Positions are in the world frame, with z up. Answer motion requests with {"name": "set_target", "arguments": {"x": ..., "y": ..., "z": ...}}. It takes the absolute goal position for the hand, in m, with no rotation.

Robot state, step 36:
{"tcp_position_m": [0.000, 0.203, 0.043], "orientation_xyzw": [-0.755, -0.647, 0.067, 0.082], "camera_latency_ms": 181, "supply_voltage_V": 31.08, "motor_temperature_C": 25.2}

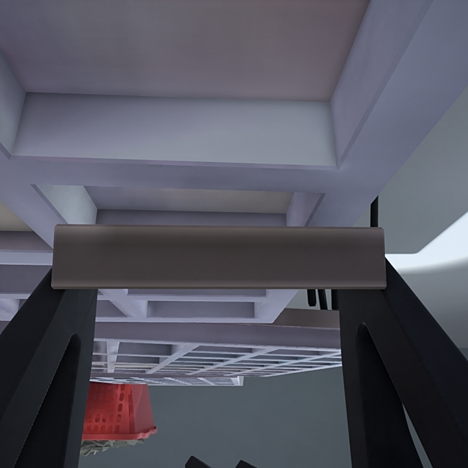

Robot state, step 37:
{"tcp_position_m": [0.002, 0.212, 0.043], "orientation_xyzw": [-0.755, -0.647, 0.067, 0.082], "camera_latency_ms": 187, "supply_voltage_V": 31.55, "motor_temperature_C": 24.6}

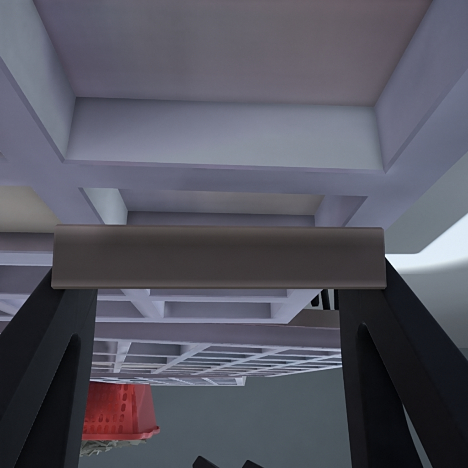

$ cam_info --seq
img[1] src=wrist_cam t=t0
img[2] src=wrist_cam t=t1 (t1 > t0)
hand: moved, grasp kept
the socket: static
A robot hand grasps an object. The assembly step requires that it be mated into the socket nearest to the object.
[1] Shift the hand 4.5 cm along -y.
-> {"name": "set_target", "arguments": {"x": 0.002, "y": 0.167, "z": 0.043}}
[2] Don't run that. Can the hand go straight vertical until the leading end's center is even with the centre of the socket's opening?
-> {"name": "set_target", "arguments": {"x": 0.002, "y": 0.212, "z": 0.035}}
